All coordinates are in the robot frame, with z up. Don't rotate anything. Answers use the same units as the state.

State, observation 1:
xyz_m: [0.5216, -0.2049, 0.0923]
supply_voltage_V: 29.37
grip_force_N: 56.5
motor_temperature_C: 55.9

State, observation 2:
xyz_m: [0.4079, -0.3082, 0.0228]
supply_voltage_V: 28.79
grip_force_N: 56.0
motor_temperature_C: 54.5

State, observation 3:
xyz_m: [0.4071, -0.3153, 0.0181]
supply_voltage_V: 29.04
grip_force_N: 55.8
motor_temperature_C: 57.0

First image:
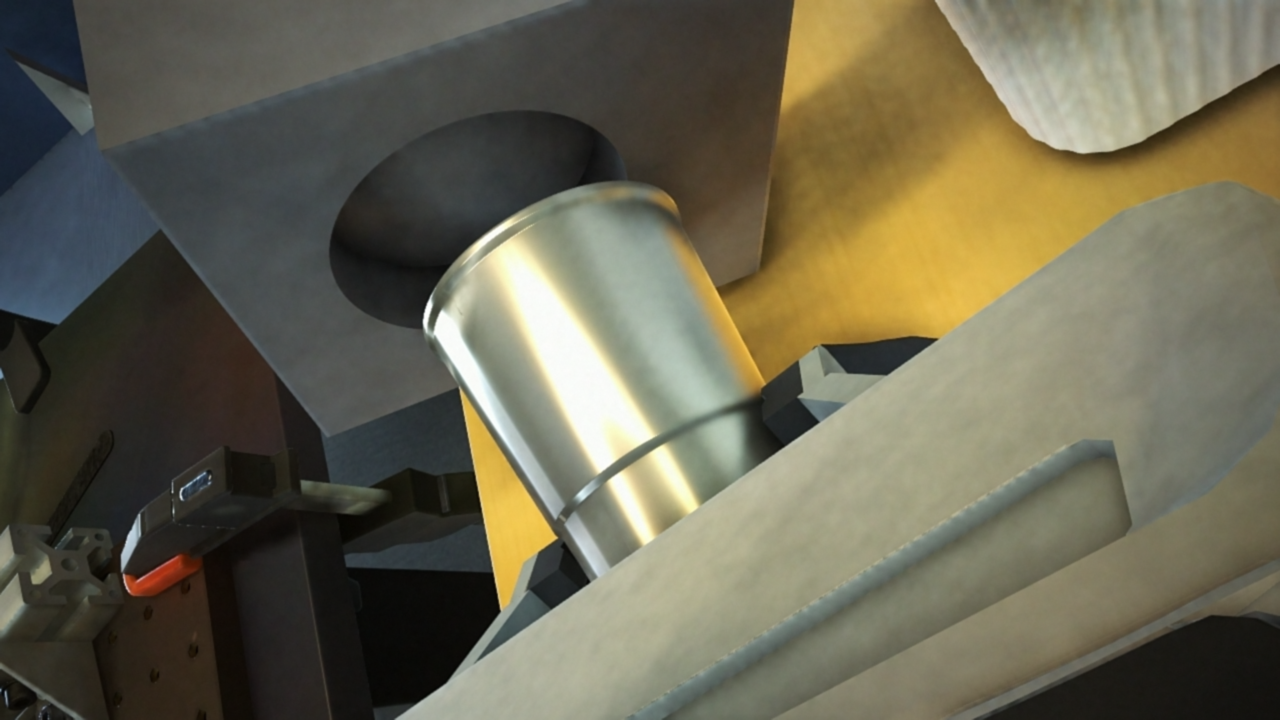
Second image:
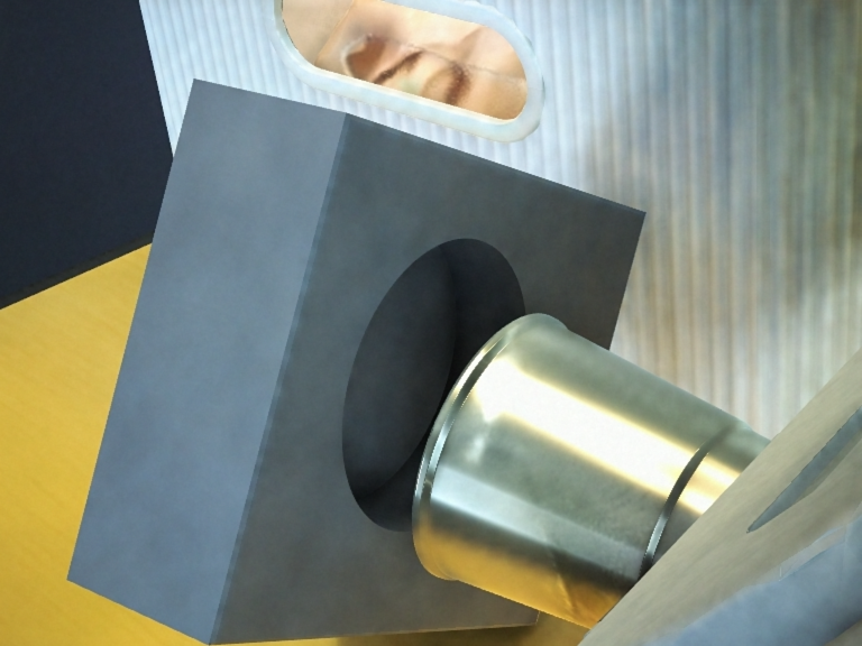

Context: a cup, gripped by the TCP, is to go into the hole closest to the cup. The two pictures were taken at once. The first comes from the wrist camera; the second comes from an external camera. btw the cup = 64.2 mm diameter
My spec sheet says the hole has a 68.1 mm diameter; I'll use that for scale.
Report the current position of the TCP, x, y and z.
[0.4071, -0.3153, 0.0181]
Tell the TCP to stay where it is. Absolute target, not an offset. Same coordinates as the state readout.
[0.4071, -0.3153, 0.0181]
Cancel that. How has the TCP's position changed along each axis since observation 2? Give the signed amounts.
[-0.0008, -0.0071, -0.0047]
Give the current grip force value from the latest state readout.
55.8 N
